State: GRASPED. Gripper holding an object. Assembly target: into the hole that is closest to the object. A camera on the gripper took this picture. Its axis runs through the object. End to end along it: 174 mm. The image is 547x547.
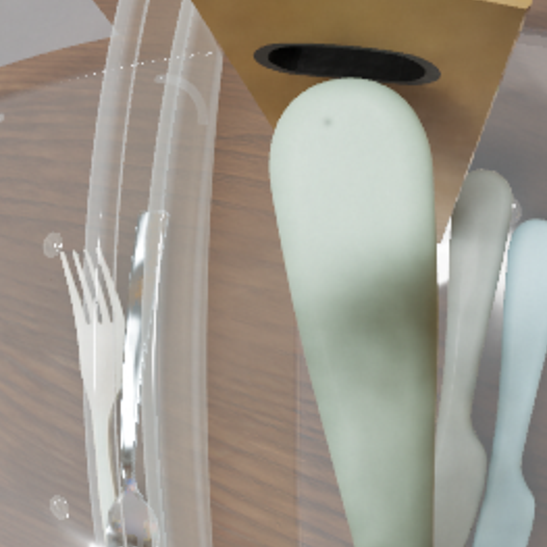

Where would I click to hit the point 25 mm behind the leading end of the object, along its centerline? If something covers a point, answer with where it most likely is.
(359, 251)
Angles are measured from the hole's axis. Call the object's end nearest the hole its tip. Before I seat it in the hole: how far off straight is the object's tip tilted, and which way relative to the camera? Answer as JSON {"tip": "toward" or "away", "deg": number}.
{"tip": "toward", "deg": 8}
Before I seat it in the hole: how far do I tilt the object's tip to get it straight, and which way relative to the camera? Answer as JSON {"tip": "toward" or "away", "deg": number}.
{"tip": "away", "deg": 8}
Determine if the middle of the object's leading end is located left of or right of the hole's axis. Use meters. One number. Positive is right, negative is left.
-0.0003
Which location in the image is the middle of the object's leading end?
(338, 80)
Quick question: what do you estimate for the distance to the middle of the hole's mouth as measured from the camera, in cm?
8.3 cm
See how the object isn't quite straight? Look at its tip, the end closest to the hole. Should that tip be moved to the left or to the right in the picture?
Right
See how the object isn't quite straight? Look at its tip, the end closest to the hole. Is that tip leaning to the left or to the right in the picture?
Left
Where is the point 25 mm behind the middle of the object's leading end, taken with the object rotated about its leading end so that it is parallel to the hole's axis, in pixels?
(305, 249)
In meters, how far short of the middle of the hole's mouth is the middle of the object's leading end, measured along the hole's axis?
0.0041 m
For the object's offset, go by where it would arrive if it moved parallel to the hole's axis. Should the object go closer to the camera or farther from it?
Farther
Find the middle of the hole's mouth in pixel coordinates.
(345, 63)
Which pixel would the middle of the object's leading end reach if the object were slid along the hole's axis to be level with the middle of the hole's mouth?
(344, 56)
